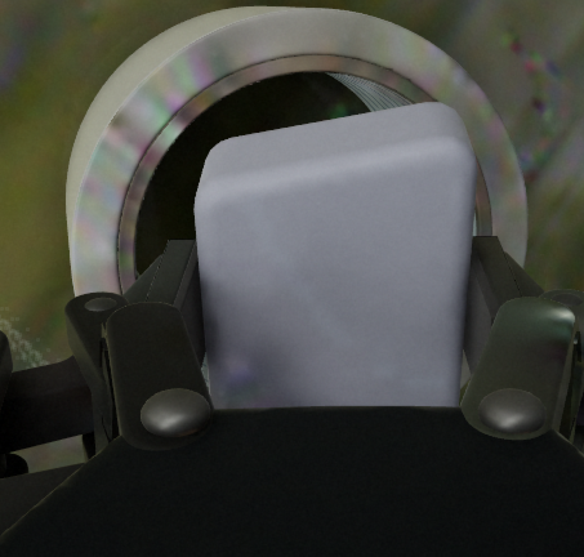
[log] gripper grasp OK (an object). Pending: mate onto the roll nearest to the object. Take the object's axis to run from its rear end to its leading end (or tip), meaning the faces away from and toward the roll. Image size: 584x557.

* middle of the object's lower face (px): [335, 272]
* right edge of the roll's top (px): [530, 235]
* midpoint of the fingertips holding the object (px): [334, 276]
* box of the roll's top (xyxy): [70, 9, 527, 466]
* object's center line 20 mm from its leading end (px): [336, 326]
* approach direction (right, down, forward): [-0.29, -0.26, 0.92]
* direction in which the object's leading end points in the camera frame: [-0.03, -0.49, 0.87]
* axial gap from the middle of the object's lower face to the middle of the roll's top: 15 mm
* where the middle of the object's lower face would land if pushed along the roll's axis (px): [315, 254]

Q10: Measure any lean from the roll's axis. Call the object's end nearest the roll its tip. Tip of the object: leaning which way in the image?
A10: Right

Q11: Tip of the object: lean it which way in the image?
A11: Left

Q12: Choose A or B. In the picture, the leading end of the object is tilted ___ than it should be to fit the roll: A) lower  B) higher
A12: B
